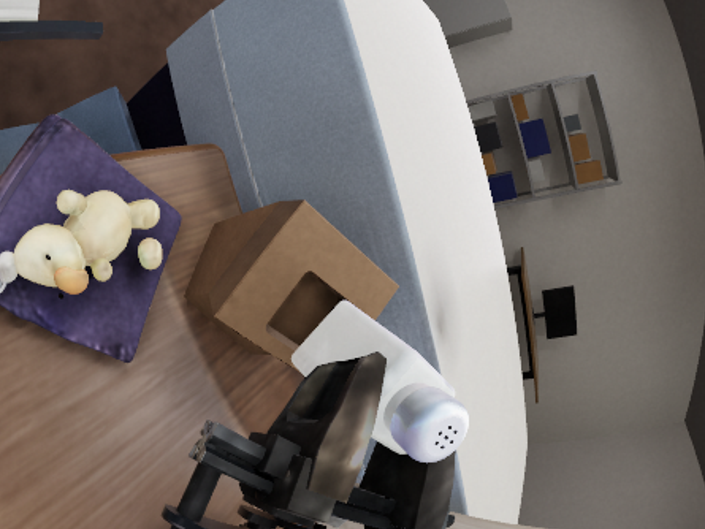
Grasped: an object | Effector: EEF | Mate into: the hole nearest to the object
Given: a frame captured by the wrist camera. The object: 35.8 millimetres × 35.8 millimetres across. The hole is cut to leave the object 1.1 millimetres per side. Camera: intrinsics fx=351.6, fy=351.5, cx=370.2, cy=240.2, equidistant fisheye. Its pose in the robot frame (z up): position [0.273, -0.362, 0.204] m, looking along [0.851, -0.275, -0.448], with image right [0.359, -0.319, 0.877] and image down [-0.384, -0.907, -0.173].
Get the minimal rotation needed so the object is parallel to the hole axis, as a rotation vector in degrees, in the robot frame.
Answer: [2, 2, 2]

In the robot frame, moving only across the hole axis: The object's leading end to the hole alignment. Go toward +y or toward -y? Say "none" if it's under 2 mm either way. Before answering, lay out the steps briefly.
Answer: Move to the right ≈ -2.5 mm, along [0.74, -0.36, 0.56]
Move toward the bottom of the picture ≈ -6.2 mm, along [-0.29, -0.93, -0.22]
y: -2.5 × -0.36 + -6.2 × -0.93 = 6.7 mm
Final answer: +y

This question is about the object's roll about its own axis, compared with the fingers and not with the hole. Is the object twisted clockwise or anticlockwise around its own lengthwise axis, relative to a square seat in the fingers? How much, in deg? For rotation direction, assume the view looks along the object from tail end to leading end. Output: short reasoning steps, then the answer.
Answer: Across its leading end, its midline runs from [316, 379] to [367, 321]
Square in the fingers, that would run from [318, 380] to [365, 319]
So it's rolled about 5° clockwise
Final answer: Clockwise, 5°

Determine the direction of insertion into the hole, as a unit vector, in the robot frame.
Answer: [0.60, 0.00, -0.80]

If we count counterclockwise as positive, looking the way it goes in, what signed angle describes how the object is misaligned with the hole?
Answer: -6°

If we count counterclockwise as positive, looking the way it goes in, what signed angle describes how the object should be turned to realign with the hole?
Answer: 6°

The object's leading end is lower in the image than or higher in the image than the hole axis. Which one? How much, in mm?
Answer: Lower, 6.2 mm

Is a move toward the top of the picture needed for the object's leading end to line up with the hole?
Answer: Yes

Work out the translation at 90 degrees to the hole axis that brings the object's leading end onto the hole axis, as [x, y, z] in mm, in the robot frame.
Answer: [0.0, 6.7, 0.0]

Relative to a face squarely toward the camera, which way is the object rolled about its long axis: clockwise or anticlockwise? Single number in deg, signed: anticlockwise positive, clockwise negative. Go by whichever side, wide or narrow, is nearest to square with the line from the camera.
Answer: 1

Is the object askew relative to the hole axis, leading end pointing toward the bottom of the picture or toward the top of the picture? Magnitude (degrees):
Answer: Down, 2°

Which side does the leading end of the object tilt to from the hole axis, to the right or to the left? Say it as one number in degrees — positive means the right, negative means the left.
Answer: 3

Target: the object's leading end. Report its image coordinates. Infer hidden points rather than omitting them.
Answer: [341, 350]

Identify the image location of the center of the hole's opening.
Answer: [313, 319]

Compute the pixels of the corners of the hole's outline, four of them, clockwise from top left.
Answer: [308, 268], [360, 309], [318, 366], [262, 329]

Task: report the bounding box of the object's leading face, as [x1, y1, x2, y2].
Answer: [287, 297, 390, 398]

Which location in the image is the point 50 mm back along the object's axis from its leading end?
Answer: [399, 399]

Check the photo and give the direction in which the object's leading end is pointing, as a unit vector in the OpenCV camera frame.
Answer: [-0.44, -0.06, 0.90]

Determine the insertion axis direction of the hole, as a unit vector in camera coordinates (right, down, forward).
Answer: [-0.49, -0.09, 0.87]

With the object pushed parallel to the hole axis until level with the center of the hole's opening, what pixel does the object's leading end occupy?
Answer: [318, 330]
